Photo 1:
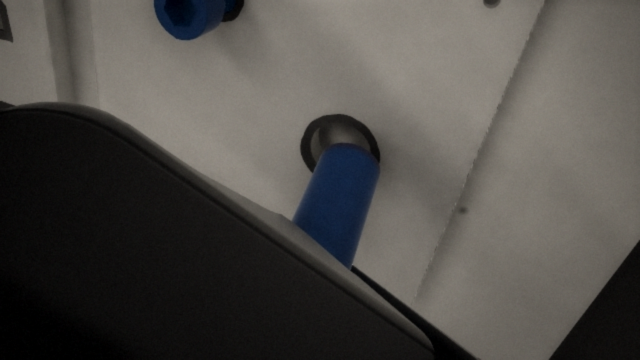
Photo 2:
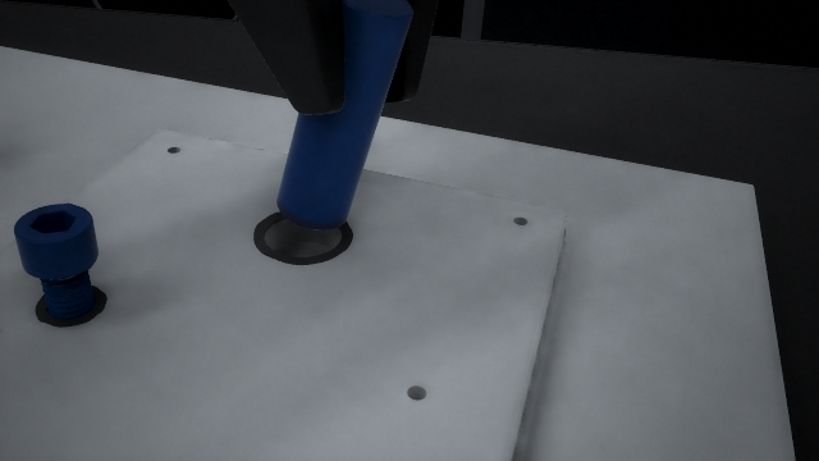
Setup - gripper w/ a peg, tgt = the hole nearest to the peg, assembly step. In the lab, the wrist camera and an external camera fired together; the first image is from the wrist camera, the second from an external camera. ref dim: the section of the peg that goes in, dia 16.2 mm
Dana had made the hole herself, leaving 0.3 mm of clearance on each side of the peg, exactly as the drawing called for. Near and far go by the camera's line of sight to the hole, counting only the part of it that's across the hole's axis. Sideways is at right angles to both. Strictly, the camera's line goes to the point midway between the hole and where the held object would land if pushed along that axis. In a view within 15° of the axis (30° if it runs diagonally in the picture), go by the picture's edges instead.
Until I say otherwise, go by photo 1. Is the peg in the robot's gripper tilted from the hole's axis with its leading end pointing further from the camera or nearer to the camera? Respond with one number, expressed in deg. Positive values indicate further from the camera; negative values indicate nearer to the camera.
-13
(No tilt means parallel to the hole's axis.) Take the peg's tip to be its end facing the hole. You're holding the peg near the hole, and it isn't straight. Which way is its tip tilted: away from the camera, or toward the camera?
toward
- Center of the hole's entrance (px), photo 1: [339, 151]
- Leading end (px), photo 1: [350, 165]
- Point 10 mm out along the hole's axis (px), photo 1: [328, 169]
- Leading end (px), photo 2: [312, 209]
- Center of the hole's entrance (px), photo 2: [303, 234]
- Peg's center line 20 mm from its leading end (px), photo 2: [334, 133]
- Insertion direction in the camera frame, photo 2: [-0.06, 0.83, 0.56]
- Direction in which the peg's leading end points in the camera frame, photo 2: [-0.30, 0.77, 0.56]
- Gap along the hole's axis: 4 mm
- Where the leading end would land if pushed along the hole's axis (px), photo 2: [312, 224]
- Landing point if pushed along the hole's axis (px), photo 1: [354, 158]
